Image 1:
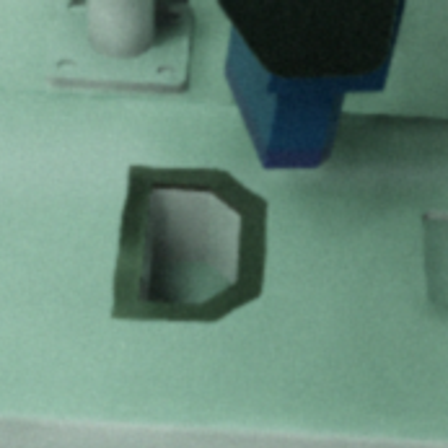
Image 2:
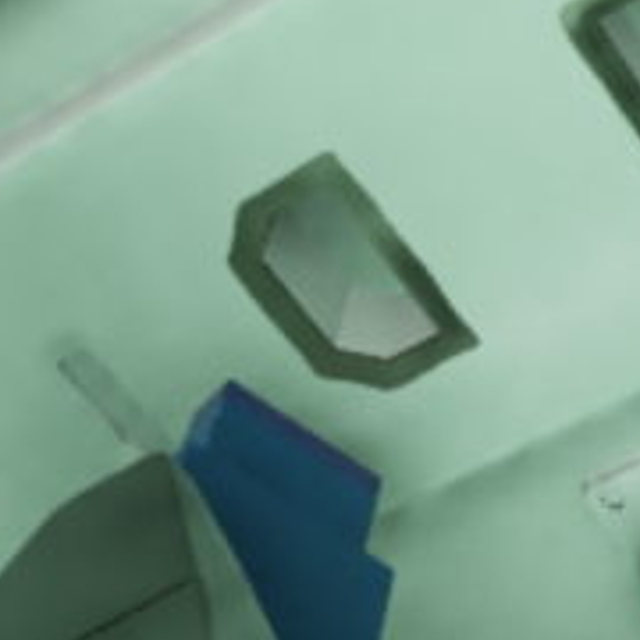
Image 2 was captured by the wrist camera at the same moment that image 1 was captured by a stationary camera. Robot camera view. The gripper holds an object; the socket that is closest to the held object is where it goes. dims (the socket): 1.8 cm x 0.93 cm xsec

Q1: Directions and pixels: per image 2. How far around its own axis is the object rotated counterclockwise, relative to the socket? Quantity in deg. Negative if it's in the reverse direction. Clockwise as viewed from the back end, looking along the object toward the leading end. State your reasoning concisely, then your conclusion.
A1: Across its leading end, its midline runs from (206, 401) to (357, 500)
Matched to the socket, that would run from (226, 388) to (336, 511)
So it's rolled about 18° counterclockwise
Answer: 18
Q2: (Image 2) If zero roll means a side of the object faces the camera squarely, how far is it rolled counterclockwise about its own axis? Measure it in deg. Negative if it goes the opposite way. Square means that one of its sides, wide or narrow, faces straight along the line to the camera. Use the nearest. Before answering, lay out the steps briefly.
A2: Across its leading end, its midline runs from (206, 401) to (357, 500)
Square to the camera, that would run from (191, 424) to (373, 478)
So it's rolled about 23° clockwise
Answer: -23
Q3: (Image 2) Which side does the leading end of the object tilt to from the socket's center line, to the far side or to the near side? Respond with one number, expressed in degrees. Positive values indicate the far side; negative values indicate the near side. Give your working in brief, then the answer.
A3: If it were straight, the object would be seen about 40° from end-on
It's seen about 47° from end-on
Its back end leans 47 - 40 = 7° to the far side, so its leading end points to the near side
Answer: -7
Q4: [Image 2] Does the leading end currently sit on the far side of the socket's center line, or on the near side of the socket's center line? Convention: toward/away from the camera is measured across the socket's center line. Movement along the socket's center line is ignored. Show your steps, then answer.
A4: Image 2: leading end at (282, 451), socket at (339, 284)
Image 1: leading end at (278, 119), socket at (192, 243)
Let g be the gap along the axis, d the offset away from image 2's camera, and s the offset to the right in image 2
s ≈ -0.6 mm
In image 2 it looks 15.4 mm out along the axis: 0.56 g + 0.83 d = 15.4
In image 1 it looks 8.6 mm across the axis (right is positive): 0.79 d - 0.61 s = 8.6
Solving: g = 12.1 mm, d = 10.4 mm
Answer: far side
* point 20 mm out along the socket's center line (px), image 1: (195, 89)
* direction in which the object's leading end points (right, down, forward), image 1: [-0.17, 0.68, 0.72]
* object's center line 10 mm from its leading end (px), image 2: (256, 536)
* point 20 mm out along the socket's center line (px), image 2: (300, 417)
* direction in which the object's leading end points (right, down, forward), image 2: [0.12, -0.60, 0.79]
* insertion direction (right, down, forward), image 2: [0.07, -0.50, 0.86]
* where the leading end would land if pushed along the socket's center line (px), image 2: (306, 371)
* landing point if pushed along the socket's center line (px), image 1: (272, 208)
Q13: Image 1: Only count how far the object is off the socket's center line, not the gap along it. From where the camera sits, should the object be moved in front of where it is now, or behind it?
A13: in front
